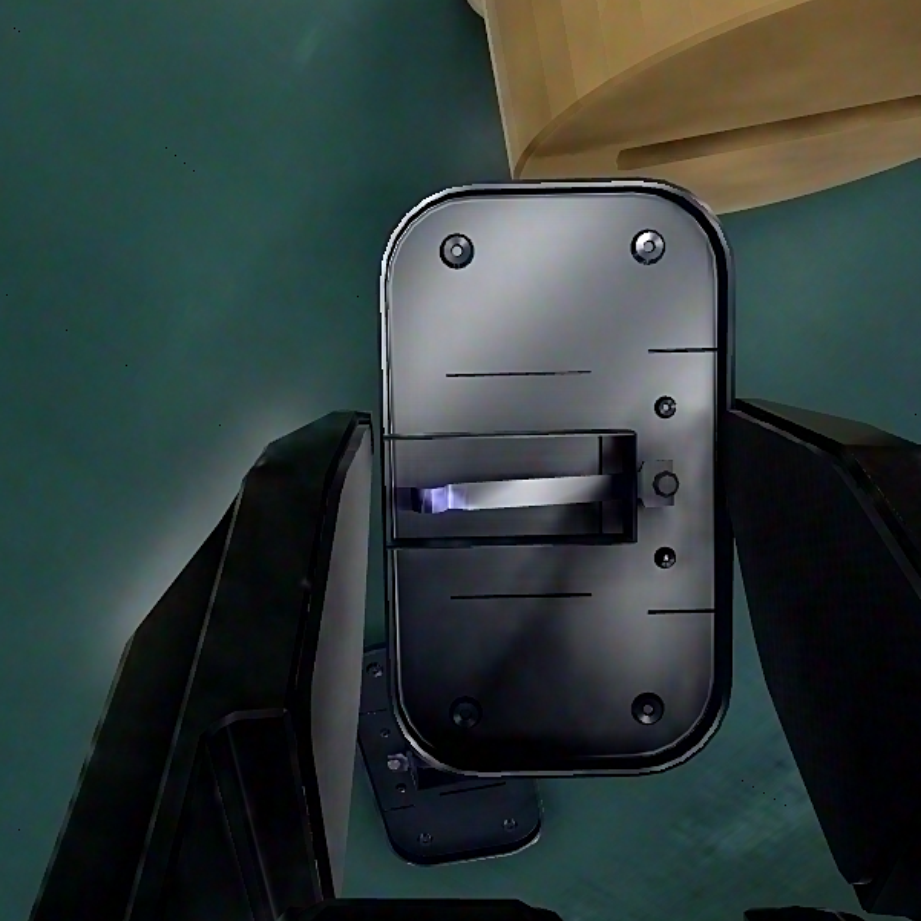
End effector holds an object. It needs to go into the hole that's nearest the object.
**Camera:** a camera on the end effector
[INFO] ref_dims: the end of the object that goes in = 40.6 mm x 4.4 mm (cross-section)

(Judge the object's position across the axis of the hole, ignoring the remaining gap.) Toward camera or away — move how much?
16.4 mm away from the camera.
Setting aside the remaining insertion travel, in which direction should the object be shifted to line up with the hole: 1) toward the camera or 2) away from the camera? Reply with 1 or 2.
2
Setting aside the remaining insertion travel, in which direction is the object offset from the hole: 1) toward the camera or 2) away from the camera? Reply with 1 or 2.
1
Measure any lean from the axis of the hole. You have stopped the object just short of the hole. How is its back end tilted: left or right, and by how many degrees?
Left, 10°
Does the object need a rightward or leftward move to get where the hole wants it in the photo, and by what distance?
Rightward, 27.8 mm
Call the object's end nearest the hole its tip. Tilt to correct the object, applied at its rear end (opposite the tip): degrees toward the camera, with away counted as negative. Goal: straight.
3°
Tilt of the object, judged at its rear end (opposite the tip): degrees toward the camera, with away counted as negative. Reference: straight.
-3°
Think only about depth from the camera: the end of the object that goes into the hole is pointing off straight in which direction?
Toward the camera
